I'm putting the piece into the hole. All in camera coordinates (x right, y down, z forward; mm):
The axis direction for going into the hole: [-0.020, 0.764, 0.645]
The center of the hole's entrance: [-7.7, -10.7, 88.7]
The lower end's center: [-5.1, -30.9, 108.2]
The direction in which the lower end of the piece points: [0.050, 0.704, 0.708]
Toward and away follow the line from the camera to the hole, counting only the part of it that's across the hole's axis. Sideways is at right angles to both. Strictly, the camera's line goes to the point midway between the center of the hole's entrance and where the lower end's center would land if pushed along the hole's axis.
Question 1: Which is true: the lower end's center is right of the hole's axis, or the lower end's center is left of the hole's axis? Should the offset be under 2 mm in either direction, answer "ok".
right
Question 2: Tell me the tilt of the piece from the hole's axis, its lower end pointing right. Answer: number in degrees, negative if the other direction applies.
4
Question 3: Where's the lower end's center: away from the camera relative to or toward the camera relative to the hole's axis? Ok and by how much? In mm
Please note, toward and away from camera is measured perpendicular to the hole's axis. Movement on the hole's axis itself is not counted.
away, 27.8 mm
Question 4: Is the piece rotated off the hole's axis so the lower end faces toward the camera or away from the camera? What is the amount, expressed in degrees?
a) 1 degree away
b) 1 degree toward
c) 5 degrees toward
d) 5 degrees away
d
